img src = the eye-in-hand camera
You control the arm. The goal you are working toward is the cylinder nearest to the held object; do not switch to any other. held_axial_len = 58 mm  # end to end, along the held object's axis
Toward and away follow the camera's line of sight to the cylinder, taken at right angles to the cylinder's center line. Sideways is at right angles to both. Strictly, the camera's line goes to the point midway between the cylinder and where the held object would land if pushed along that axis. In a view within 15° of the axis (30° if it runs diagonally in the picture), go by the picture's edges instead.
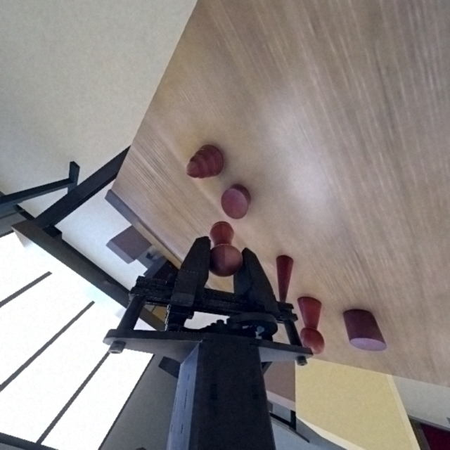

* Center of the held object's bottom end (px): (221,230)
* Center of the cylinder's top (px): (233,205)
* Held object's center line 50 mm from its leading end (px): (224,264)
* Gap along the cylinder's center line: 0.0362 m
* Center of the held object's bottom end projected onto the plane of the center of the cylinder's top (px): (232,213)
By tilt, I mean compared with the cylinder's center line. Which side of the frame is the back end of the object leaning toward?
Right
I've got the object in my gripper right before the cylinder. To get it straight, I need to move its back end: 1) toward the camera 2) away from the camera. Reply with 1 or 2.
2
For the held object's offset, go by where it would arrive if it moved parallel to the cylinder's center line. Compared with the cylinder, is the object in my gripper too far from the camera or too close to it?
It's too far from the camera.
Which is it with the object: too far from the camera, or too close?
Too far from the camera, 11.2 mm.
